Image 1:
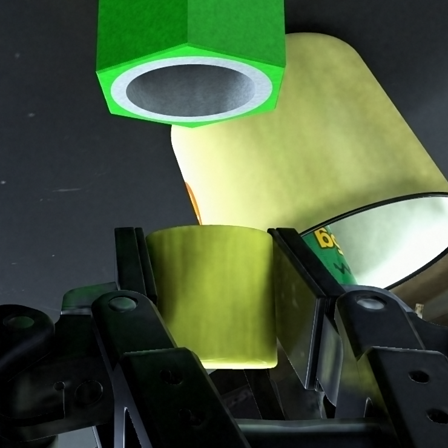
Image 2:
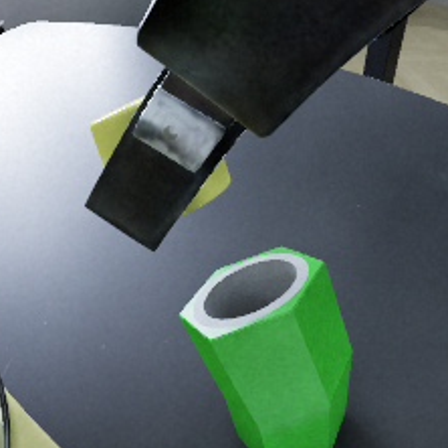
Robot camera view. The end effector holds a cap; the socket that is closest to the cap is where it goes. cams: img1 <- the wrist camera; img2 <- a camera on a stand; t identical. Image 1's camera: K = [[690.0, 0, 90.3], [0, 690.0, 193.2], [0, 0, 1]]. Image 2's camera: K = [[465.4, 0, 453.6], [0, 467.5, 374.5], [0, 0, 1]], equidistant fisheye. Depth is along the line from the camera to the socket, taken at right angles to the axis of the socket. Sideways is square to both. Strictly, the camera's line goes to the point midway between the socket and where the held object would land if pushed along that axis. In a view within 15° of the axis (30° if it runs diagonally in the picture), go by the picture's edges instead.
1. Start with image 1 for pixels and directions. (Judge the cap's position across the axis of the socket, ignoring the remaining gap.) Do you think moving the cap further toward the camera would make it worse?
No
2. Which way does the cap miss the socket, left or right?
right
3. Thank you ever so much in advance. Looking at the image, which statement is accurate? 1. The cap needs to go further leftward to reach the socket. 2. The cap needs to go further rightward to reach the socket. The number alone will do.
1
